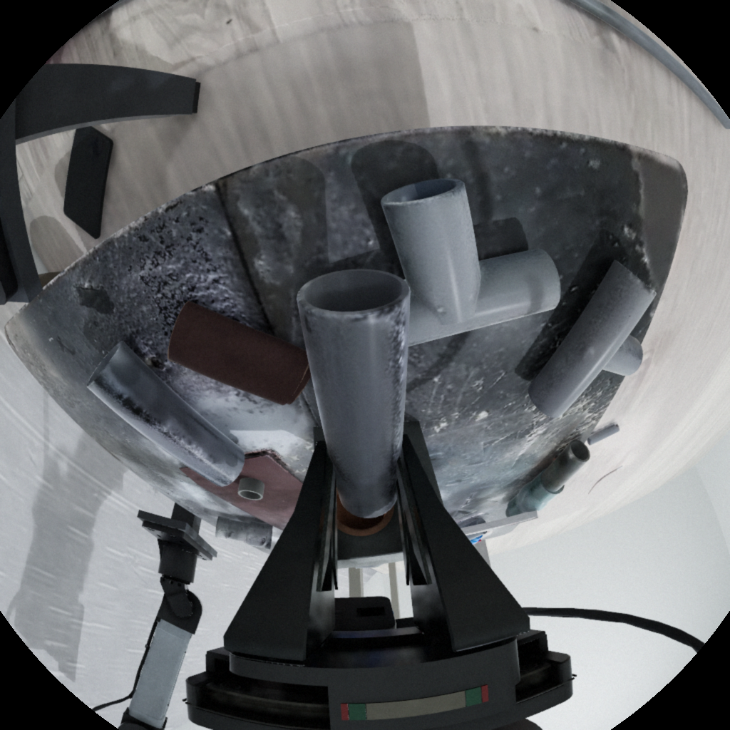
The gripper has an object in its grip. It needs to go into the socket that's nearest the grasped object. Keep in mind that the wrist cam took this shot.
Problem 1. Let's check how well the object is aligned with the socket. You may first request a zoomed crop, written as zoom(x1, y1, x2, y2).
zoom(230, 340, 500, 610)
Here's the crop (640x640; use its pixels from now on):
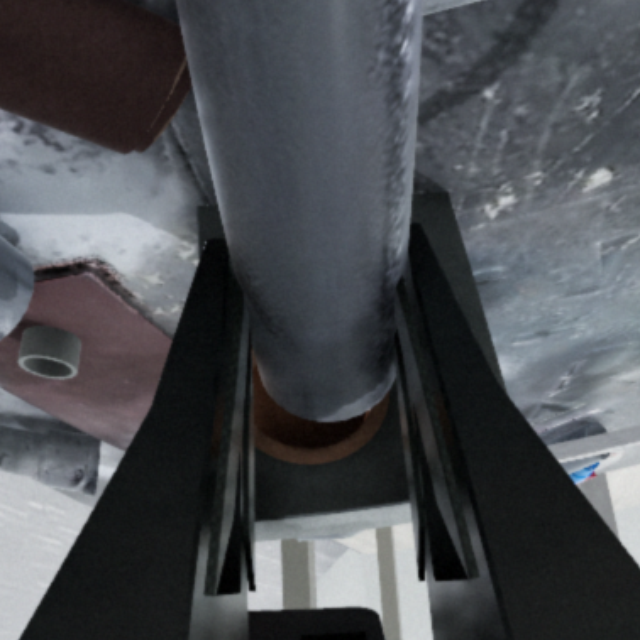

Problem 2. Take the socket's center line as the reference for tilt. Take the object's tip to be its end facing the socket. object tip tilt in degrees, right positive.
9

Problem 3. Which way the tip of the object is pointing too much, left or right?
It points too much to the right.

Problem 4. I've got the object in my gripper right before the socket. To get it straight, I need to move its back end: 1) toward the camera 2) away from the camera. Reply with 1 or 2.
1

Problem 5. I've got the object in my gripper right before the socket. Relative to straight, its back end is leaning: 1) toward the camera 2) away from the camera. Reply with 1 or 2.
2
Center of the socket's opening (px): (307, 386)
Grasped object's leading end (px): (328, 360)
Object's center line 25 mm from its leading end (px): (322, 290)
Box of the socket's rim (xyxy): [239, 327, 374, 449]
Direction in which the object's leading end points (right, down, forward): [0.04, 0.78, 0.62]
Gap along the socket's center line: 15.4 mm
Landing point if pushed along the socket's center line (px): (320, 387)
